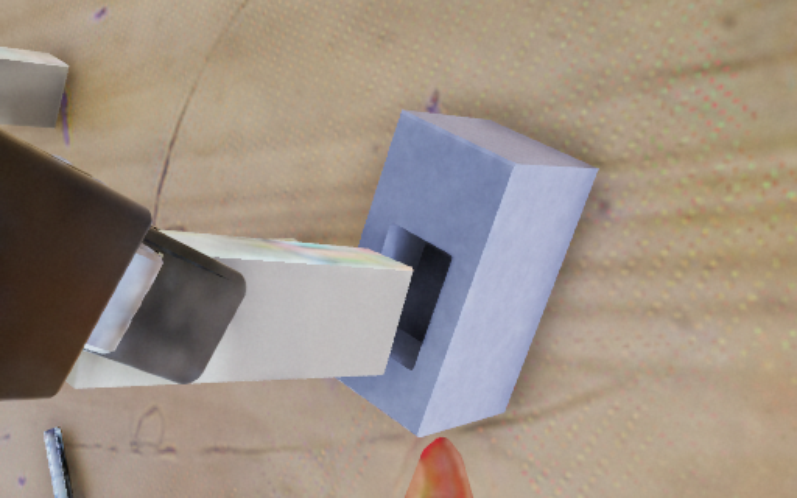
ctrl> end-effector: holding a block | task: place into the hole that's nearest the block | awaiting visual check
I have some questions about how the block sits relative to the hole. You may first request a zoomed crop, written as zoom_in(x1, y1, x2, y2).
zoom_in(130, 60, 510, 440)
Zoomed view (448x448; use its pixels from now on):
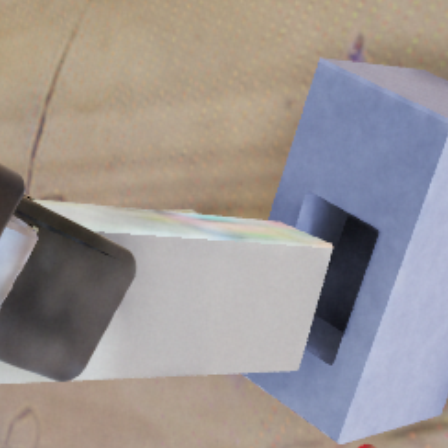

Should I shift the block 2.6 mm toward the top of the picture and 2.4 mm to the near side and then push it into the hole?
Not yet. Swing the block's tail end 6° toward the bottom of the picture, pivoting on its leading end. Twist it 7° clockwise, as seen from its tail end. Then make that move, and slide it straight in.

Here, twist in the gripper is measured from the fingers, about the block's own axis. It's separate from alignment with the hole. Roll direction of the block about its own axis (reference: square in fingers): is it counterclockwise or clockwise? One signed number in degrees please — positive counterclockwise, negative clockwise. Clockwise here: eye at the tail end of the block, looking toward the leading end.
1

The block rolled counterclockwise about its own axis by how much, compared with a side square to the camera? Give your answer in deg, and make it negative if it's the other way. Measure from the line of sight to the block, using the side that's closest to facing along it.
-18
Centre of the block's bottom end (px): (289, 295)
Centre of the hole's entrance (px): (319, 278)
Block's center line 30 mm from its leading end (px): (169, 291)
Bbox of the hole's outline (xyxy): [264, 189, 380, 367]
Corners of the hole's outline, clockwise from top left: (307, 189), (380, 230), (332, 367), (264, 321)
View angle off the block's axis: 43°
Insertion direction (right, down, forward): [0.63, -0.04, 0.78]
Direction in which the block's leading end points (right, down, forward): [0.66, 0.07, 0.75]
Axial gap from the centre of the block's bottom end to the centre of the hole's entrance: 6.7 mm
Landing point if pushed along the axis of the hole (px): (311, 292)
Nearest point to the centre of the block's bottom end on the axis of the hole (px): (297, 280)
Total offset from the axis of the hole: 3.5 mm
